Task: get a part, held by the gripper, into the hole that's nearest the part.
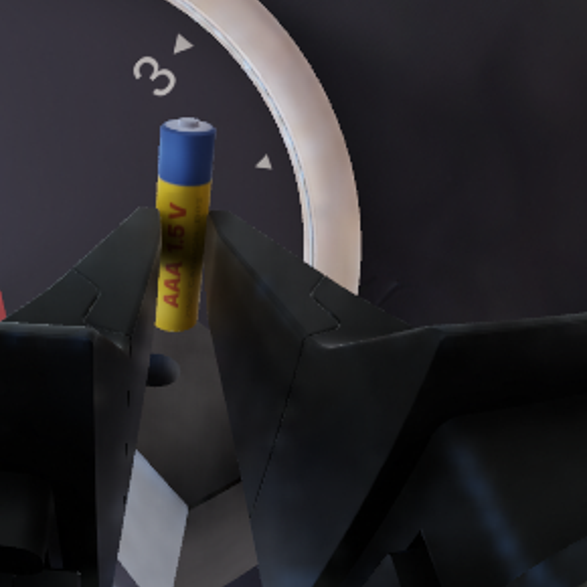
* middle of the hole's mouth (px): [154, 369]
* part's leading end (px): [173, 320]
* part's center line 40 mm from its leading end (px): [187, 142]
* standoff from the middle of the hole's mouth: 6.7 mm
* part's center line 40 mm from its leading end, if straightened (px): [189, 141]
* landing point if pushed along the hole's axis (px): [171, 344]

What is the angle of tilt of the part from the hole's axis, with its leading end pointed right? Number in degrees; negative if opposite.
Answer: 0.4

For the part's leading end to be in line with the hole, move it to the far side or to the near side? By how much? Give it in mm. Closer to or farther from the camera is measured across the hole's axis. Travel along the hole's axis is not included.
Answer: near side, 9.3 mm
